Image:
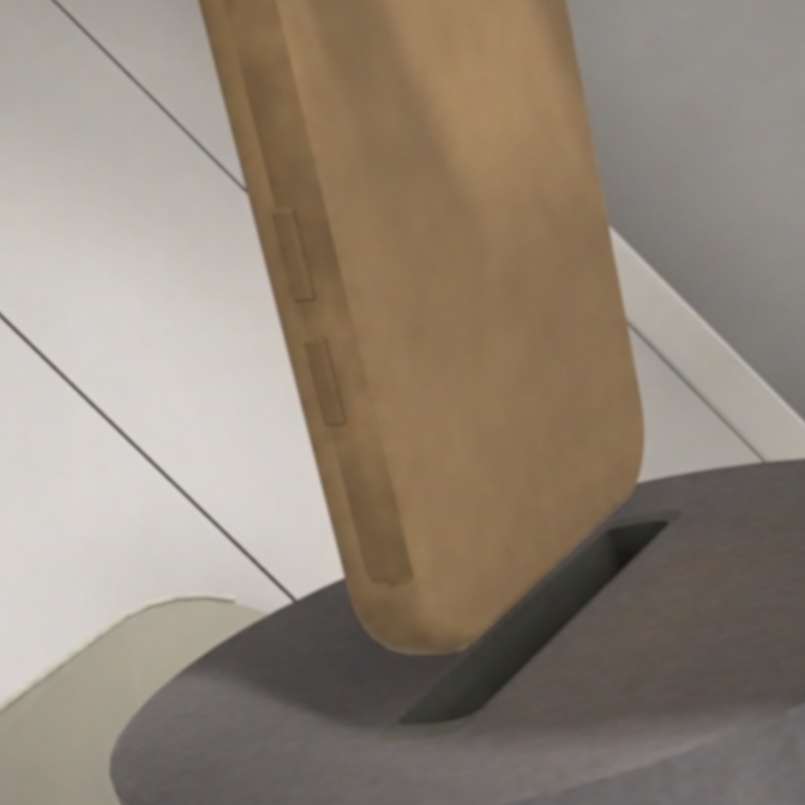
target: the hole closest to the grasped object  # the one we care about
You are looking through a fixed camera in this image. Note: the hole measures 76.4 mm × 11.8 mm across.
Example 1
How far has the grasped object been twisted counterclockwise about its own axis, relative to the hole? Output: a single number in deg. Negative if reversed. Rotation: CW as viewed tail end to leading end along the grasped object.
-2

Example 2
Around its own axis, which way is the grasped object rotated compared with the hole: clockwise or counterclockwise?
Clockwise

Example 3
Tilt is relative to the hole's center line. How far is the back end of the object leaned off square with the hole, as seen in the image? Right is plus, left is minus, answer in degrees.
4°
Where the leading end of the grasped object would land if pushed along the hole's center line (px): [545, 625]
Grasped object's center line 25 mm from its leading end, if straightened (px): [478, 403]
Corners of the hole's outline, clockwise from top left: [392, 727], [609, 528], [674, 518], [470, 719]
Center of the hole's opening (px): [548, 611]

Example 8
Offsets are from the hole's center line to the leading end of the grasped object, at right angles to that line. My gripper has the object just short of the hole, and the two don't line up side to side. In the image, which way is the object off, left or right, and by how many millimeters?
Left, 1.1 mm

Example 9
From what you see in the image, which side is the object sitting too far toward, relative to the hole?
The left

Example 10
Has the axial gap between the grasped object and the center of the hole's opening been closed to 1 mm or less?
No
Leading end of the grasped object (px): [529, 571]
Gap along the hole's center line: 8.2 mm
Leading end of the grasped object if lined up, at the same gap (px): [533, 559]
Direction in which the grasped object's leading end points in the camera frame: [0.21, 0.92, 0.34]
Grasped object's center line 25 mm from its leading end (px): [492, 402]

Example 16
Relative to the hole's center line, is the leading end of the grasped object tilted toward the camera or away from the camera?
Away

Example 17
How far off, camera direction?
6.1 mm too close to the camera.

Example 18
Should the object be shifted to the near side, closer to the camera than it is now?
No
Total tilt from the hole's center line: 6°
